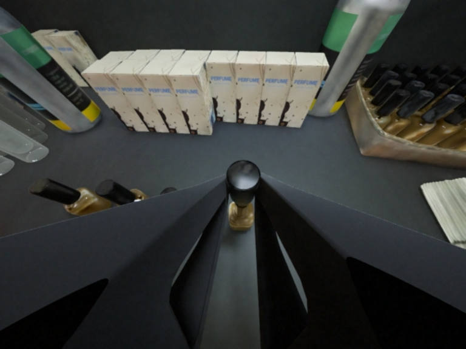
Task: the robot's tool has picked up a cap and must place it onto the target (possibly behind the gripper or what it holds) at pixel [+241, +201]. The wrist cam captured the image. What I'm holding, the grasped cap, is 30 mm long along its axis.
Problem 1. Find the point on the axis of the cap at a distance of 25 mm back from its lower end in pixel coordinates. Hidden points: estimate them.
[243, 178]

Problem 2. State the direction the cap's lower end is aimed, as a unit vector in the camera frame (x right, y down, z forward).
[0.04, 0.41, 0.91]

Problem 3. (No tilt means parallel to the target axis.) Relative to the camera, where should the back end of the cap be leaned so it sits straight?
Away from the camera

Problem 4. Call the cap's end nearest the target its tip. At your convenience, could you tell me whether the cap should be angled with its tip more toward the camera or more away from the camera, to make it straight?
Toward

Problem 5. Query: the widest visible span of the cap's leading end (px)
25 px

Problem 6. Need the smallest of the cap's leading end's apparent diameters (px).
24 px

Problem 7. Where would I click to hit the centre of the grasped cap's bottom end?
[242, 193]

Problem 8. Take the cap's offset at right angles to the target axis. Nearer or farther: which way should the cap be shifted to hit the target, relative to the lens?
Farther

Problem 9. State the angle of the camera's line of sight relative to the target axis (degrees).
20°

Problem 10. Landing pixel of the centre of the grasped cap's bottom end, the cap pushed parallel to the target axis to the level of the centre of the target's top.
[241, 205]

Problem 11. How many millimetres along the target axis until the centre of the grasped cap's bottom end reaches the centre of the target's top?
23.9 mm
